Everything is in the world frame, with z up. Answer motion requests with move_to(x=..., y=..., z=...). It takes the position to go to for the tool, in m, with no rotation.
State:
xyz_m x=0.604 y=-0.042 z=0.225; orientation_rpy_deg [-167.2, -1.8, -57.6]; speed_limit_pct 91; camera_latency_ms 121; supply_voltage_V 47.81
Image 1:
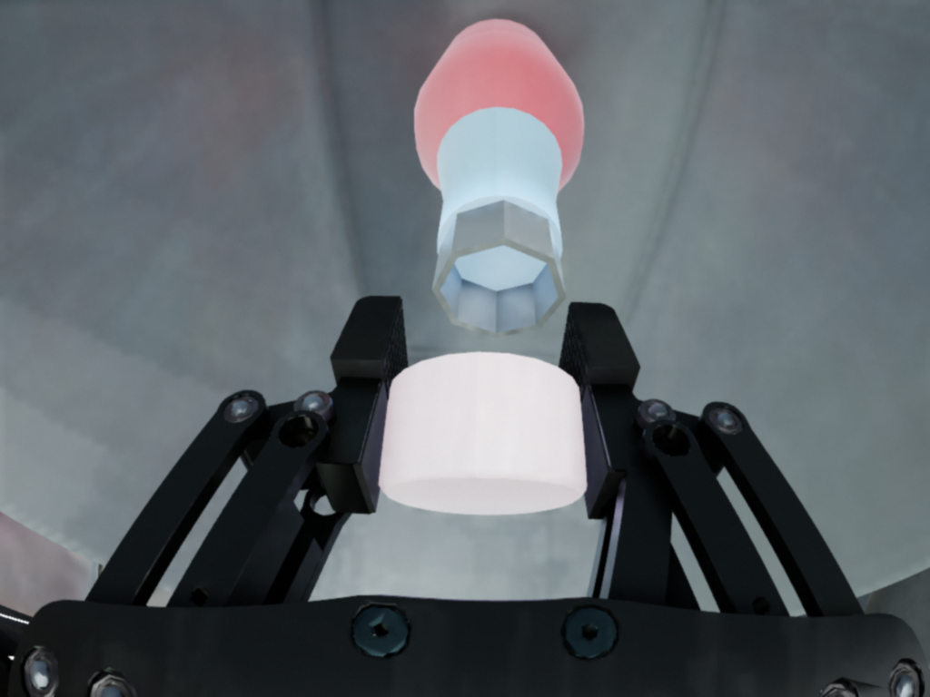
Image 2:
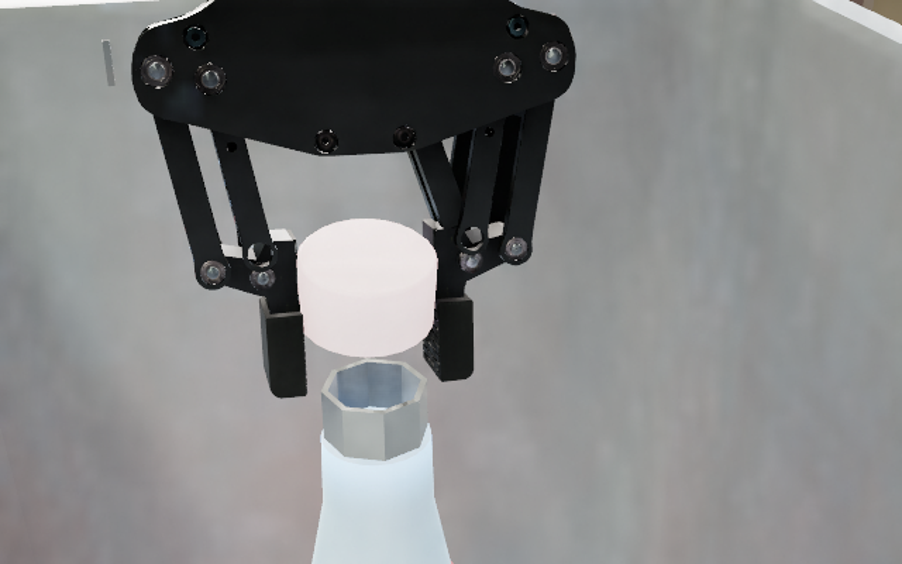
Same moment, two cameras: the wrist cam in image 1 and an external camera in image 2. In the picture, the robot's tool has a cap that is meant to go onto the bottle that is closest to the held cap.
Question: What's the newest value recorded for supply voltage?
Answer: 47.81 V

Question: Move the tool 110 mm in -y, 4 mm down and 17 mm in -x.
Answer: move_to(x=0.587, y=-0.152, z=0.221)

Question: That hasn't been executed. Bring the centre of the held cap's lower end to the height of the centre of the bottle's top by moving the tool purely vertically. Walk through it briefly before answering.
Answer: Now at x=0.604 y=-0.042 z=0.225
Move by x=0.000 y=0.000 z=-0.021
x: 0.604 + 0.000 = 0.604
y: -0.042 + 0.000 = -0.042
z: 0.225 - 0.021 = 0.204
So: move_to(x=0.604, y=-0.042, z=0.204)
